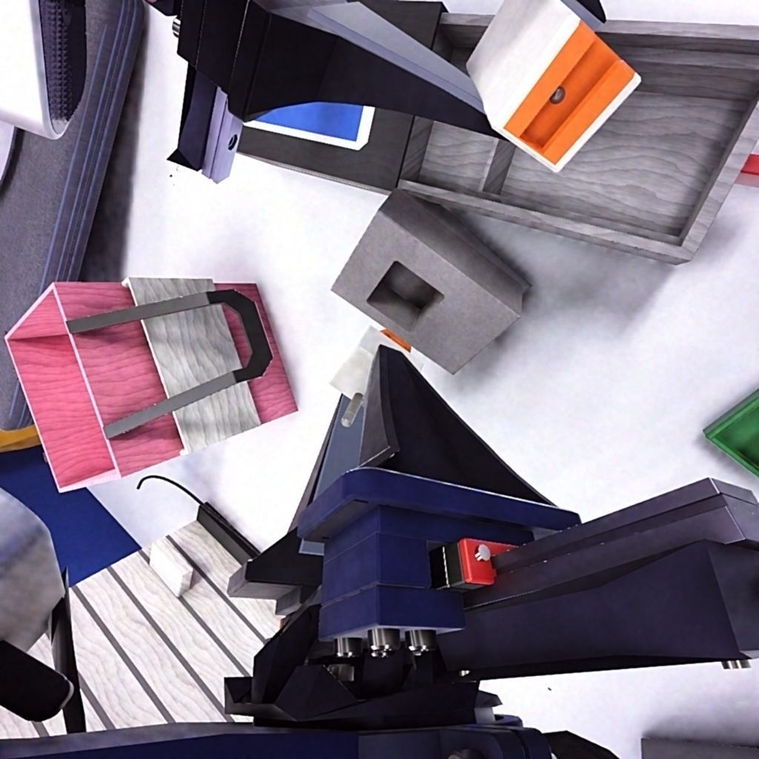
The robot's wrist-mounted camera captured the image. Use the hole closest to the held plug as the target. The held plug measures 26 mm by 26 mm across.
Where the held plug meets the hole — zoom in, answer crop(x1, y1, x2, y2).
crop(280, 190, 530, 440)
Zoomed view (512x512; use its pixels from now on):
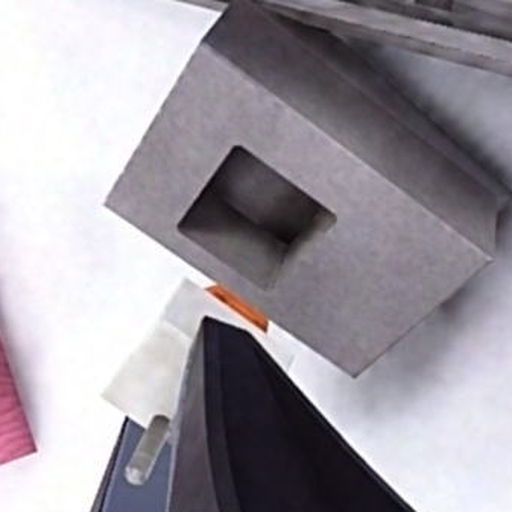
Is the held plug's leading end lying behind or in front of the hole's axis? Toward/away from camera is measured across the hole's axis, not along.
Behind
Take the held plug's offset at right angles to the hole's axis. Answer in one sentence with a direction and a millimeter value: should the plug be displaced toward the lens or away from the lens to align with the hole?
It should be displaced 7 mm toward the lens.
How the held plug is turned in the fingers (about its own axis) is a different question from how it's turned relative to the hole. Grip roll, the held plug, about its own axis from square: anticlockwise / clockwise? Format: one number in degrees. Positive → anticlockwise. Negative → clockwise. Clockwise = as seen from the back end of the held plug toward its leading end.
-2
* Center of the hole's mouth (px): [254, 223]
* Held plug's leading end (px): [215, 332]
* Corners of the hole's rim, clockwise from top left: [236, 141], [340, 217], [269, 295], [174, 228]
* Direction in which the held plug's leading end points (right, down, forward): [0.30, -0.64, 0.71]
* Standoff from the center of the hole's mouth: 30 mm
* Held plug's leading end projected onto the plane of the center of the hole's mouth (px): [251, 252]
